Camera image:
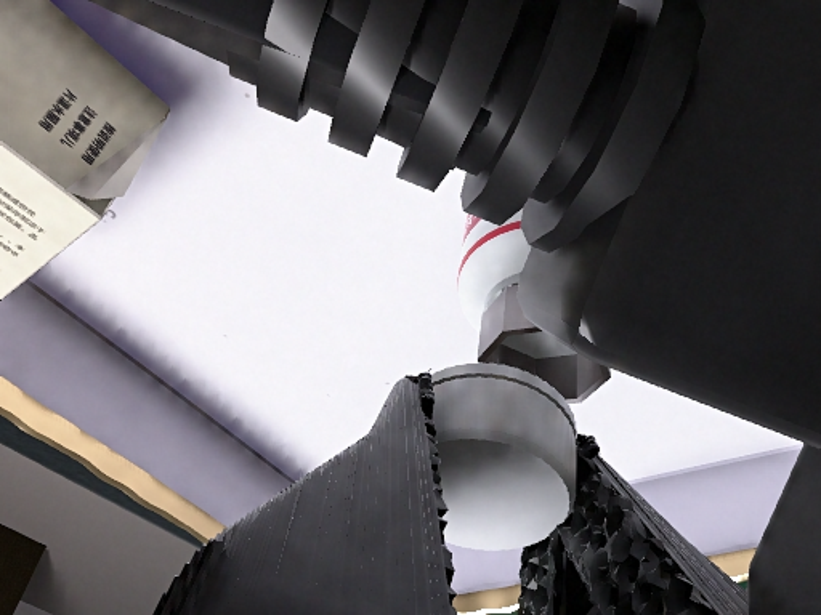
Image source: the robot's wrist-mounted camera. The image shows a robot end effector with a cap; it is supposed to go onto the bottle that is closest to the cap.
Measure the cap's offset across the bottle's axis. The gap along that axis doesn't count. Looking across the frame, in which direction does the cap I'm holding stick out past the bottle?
To the left.
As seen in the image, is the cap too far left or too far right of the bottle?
Too far left
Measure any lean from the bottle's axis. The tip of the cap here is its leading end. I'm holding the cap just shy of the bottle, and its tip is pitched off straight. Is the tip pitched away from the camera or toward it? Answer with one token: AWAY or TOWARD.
AWAY
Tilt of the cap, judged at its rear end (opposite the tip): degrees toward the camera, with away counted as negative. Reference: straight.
8°
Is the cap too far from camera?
No
